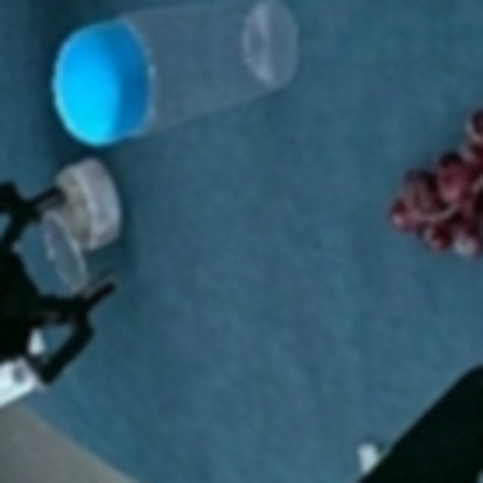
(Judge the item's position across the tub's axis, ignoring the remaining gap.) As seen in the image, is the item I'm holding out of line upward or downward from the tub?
downward

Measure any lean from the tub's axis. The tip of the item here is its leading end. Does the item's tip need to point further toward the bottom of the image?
Yes
